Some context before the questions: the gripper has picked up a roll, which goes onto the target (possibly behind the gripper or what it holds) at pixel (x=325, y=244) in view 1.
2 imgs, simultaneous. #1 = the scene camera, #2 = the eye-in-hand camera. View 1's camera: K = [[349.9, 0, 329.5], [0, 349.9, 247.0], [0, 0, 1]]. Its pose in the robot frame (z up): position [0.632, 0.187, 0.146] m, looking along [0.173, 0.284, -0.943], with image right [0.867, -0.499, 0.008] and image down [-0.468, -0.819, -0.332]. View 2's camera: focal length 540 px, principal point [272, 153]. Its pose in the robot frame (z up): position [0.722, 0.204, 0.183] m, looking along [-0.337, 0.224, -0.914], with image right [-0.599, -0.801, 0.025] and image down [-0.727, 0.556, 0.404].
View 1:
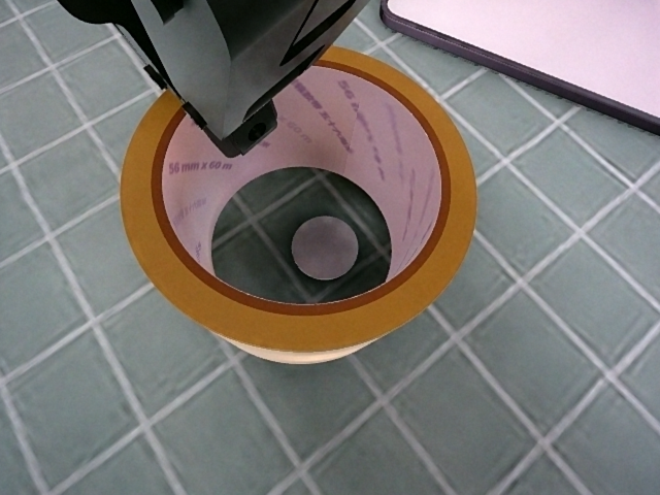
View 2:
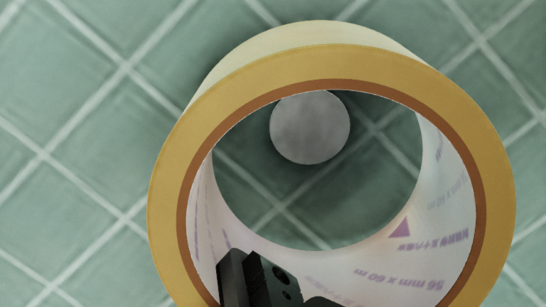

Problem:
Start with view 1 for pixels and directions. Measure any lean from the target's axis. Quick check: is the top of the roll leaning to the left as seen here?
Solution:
No.
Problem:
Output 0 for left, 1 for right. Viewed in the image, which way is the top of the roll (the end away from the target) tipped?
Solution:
1
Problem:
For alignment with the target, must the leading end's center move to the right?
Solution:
yes
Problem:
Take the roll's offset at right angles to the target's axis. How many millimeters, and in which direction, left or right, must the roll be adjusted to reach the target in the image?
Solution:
8.9 mm, right
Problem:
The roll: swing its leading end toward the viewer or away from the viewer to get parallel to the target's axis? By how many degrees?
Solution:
1° away
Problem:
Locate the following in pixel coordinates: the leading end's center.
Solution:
[303, 243]
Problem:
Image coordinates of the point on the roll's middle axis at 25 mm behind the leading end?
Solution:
[304, 216]
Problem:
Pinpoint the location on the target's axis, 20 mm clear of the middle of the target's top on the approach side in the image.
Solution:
[324, 226]
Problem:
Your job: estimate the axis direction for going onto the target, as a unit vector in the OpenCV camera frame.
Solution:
[-0.01, 0.33, 0.94]
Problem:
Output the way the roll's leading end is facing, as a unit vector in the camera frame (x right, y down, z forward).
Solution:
[-0.09, 0.36, 0.93]
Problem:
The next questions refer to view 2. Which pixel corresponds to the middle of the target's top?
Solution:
[310, 130]
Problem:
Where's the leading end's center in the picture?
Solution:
[316, 157]
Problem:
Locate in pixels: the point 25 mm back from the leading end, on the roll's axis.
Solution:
[321, 186]
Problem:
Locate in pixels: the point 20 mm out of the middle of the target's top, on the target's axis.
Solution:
[315, 152]
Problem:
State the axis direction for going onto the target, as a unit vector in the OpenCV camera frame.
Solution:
[-0.03, -0.40, 0.91]
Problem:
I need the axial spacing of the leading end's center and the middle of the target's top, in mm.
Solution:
4.8
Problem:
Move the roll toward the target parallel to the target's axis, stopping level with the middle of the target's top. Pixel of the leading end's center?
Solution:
[315, 152]
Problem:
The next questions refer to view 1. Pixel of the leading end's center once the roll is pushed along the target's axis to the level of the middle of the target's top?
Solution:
[304, 246]
